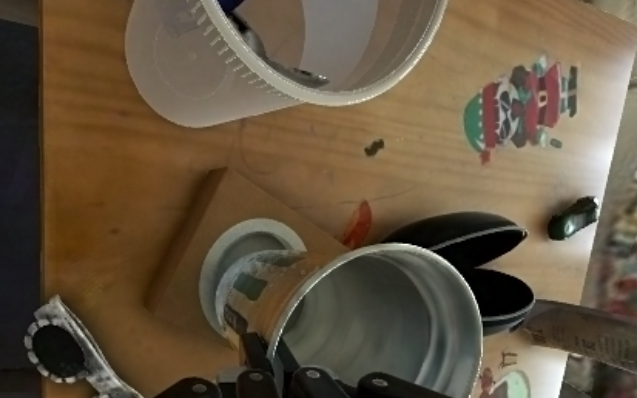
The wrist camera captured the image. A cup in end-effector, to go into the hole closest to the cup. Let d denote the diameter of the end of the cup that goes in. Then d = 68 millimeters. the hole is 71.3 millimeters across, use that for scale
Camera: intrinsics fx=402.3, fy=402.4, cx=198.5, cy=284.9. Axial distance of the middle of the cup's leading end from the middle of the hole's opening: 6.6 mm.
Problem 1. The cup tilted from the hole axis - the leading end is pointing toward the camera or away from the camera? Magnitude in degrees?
away, 8 deg
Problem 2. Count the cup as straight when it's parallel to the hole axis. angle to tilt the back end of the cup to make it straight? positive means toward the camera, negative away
-8°
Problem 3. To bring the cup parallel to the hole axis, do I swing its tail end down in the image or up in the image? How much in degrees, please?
up, 3 deg
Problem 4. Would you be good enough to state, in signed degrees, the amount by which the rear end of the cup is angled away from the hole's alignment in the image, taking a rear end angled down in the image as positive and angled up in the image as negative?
+3°
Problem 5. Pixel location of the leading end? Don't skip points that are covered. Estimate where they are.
(261, 299)
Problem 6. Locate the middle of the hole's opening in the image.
(258, 283)
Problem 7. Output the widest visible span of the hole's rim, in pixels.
103 px
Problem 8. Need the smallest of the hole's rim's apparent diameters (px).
88 px
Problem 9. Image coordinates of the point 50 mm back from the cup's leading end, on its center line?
(294, 318)
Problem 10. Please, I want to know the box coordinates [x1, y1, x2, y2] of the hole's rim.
[211, 231, 301, 332]
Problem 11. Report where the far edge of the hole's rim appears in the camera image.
(297, 298)
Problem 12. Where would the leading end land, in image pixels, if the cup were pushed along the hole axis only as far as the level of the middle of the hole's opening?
(256, 297)
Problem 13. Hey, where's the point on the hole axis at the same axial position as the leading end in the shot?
(263, 284)
